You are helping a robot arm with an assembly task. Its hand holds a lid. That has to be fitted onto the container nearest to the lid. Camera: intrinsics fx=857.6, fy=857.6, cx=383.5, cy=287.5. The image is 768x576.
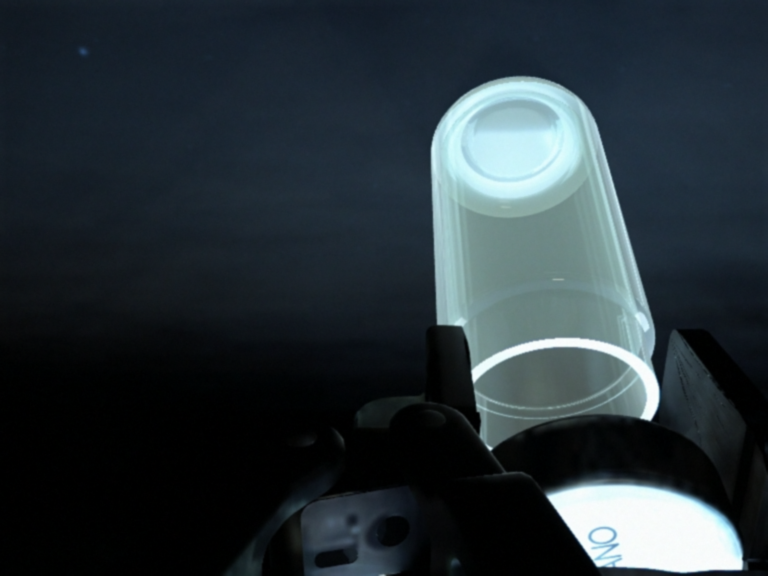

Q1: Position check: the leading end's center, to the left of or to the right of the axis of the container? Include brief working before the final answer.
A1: Leading end at (586, 508), container at (554, 407)
Gap along the axis ≈ 21.9 mm
Pushed straight on, it lands at (569, 405)
Its miss has a component of 15.5 px to the right
Scale that way ≈ 5.43 px/mm
Offset = 15.5 / 5.43 = 2.9 mm
Answer: Right
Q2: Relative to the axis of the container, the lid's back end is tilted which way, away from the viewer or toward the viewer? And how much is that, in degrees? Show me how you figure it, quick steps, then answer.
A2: If it were straight, the lid would be seen about 59° from end-on
It's seen about 50° from end-on
Its back end leans 59 - 50 = 9° toward the viewer, so its leading end points away from the viewer
Answer: Toward, 9°
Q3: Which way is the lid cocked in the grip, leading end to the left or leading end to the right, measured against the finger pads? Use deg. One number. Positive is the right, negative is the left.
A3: +1
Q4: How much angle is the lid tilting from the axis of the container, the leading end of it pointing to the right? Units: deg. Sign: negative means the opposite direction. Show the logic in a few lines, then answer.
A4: Leading end at (586, 508)
10 mm back along its center line: (596, 557)
If it were straight, that would be at (596, 563)
The difference has a component of 1.8 px to the right
At about 6.4 px/mm, that's 1.8 / 6.4 = 0.3 mm
Its back end leans asin(0.3 / 10) = 2° that way, so its leading end points to the left
Answer: -2
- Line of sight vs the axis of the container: 52°
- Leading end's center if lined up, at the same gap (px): (569, 510)
